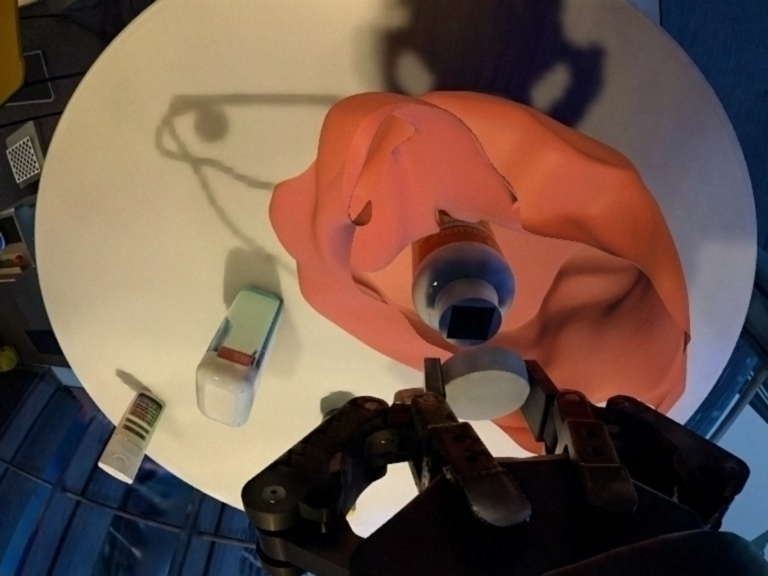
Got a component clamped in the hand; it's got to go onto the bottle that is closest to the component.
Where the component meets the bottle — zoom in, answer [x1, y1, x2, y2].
[410, 280, 570, 440]
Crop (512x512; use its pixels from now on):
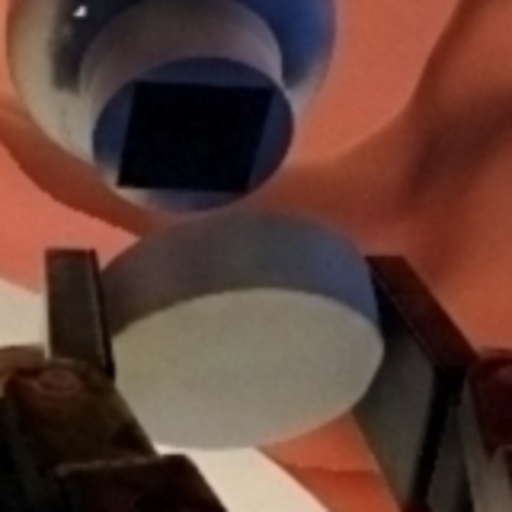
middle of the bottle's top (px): (194, 139)
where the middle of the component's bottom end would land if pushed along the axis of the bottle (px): (201, 170)
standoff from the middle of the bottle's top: 27.7 mm

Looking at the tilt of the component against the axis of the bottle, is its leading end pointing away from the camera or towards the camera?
towards

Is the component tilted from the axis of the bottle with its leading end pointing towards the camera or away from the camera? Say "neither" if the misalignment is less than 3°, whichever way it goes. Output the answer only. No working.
towards

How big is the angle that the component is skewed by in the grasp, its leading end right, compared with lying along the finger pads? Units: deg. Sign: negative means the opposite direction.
0

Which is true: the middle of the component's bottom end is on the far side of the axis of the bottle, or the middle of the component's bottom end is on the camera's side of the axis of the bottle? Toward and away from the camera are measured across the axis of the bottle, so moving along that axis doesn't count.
far side

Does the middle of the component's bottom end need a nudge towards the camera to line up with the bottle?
yes

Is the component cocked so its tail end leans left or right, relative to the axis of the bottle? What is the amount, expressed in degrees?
left, 4°

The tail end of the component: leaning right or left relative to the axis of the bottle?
left
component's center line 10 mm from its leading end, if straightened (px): (240, 361)
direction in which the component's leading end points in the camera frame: [0.08, -0.65, 0.76]
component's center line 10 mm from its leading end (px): (236, 365)
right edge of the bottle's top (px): (294, 116)
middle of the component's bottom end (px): (229, 305)
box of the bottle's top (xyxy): [91, 57, 294, 213]

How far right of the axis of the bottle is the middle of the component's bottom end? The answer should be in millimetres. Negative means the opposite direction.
0.2
